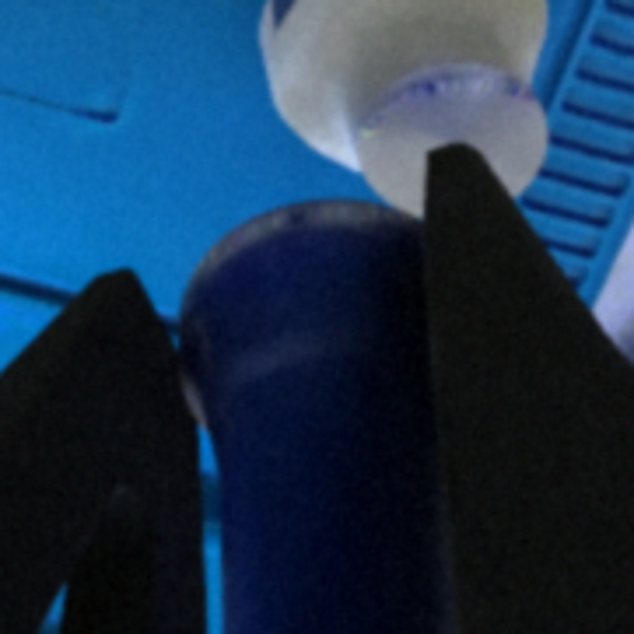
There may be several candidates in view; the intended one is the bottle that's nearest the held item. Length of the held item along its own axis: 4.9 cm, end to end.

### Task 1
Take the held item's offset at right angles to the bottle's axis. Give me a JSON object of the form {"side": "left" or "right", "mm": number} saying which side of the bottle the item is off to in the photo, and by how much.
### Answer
{"side": "left", "mm": 12}
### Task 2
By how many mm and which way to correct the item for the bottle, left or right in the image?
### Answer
12 mm right
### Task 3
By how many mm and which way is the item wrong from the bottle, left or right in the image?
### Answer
12 mm left
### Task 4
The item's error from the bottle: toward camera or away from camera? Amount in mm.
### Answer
Away from camera, 1 mm.
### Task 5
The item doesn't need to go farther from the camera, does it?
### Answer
No, it doesn't.
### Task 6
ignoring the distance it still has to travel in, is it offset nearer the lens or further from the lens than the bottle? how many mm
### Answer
further from the lens, 1 mm
